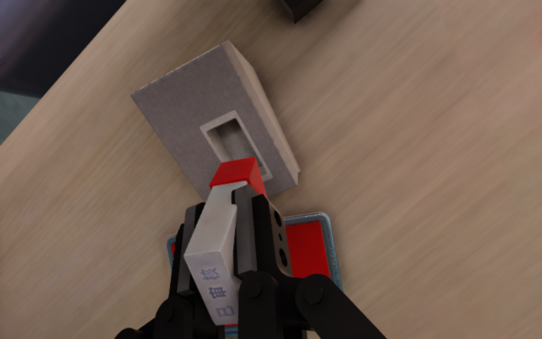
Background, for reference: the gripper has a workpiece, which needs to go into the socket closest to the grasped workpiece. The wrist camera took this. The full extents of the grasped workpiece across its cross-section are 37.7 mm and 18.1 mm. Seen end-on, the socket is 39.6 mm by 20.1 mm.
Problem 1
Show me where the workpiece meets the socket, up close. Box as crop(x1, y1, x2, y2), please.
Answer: crop(120, 9, 450, 339)
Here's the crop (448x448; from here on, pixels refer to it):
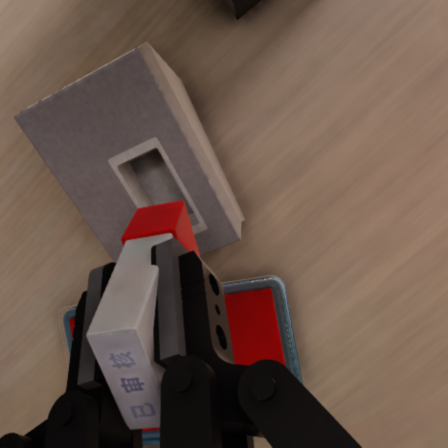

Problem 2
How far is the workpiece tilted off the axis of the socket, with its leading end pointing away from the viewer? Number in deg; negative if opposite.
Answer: 2

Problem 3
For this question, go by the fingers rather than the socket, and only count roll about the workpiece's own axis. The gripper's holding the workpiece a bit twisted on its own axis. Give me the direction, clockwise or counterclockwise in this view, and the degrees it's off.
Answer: Clockwise, 12°

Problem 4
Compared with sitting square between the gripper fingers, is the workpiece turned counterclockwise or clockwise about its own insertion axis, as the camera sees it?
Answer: Clockwise

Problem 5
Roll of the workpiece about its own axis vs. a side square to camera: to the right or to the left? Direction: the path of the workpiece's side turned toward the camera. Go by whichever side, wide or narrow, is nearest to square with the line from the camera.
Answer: left

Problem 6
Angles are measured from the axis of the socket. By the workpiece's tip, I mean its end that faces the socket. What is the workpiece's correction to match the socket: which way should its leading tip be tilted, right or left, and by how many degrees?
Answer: Left, 2 degrees

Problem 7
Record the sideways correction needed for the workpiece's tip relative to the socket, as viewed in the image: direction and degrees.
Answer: Left, 2°

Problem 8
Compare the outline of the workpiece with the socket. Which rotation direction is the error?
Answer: Clockwise

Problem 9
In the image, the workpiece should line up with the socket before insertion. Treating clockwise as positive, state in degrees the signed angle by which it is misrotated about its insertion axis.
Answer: +13°
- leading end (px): (173, 248)
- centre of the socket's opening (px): (159, 195)
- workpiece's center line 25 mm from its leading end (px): (161, 287)
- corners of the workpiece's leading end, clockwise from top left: (136, 208), (184, 199), (208, 286), (164, 292)
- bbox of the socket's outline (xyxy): [116, 147, 200, 238]
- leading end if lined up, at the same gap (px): (144, 235)
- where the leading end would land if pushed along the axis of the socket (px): (184, 206)
